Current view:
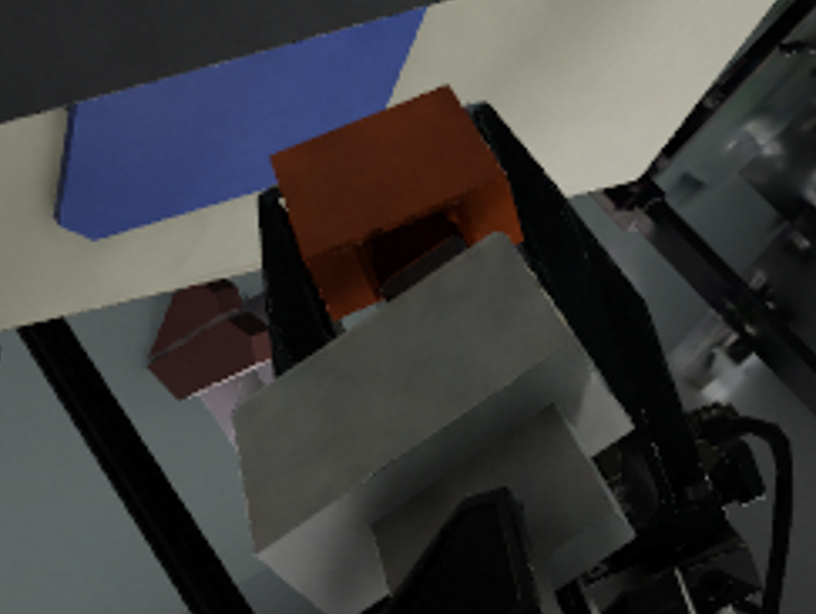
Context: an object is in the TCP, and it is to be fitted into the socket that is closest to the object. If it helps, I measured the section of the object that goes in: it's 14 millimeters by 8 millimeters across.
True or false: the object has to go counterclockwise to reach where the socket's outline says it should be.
False.

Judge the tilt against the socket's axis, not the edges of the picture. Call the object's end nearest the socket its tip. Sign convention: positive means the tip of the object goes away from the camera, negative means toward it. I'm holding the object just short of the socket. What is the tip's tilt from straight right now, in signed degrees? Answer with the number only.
7

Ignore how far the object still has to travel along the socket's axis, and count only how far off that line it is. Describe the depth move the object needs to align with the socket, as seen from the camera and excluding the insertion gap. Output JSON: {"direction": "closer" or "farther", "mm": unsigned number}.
{"direction": "closer", "mm": 2.3}

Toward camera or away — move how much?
2.3 mm toward the camera.

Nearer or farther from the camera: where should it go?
nearer
